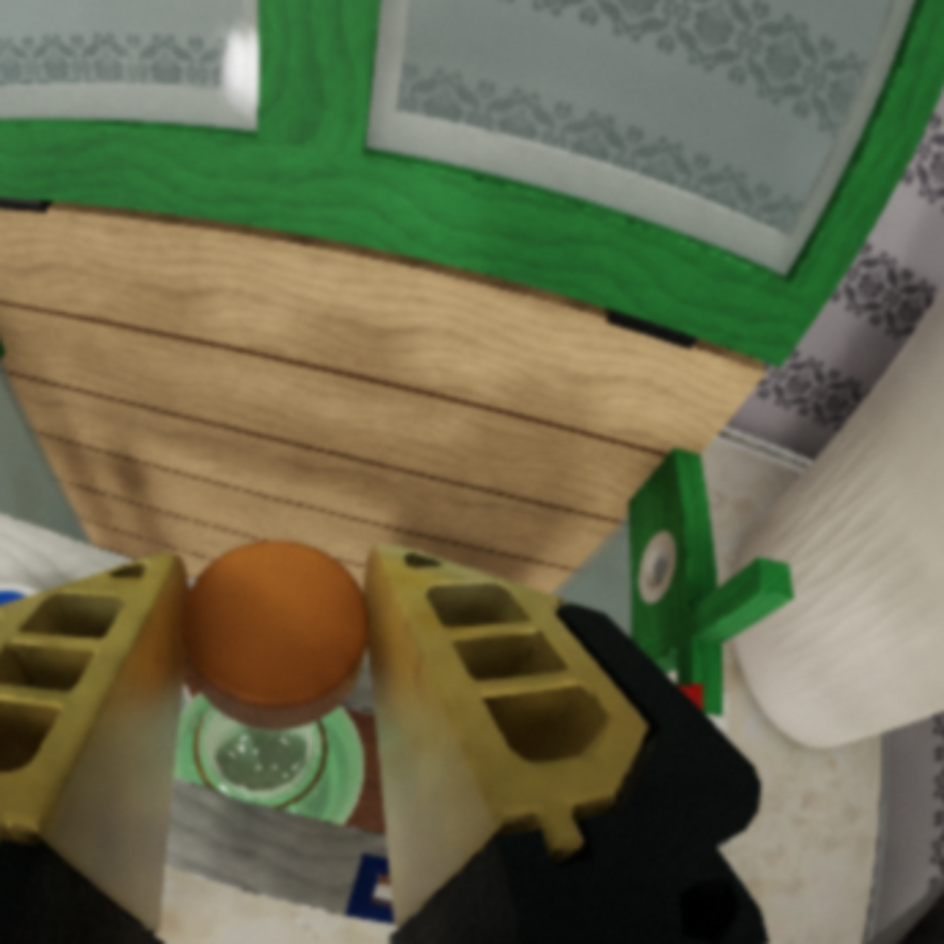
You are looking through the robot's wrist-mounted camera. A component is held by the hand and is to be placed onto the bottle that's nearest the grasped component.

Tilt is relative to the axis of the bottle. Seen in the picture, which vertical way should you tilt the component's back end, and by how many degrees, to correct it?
Down, 7°
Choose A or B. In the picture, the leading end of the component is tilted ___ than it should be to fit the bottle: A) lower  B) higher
A
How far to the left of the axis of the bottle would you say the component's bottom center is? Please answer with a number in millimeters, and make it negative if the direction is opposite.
-3.1
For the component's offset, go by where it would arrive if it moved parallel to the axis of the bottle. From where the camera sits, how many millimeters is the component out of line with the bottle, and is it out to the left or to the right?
3.1 mm, to the right
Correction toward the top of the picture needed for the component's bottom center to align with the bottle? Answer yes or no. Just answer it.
No
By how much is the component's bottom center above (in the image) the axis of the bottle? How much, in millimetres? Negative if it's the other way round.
13.0
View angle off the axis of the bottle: 8°
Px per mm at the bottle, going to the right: 4.9
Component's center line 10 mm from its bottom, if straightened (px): [276, 629]
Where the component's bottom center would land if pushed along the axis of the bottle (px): [274, 681]
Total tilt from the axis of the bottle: 7°
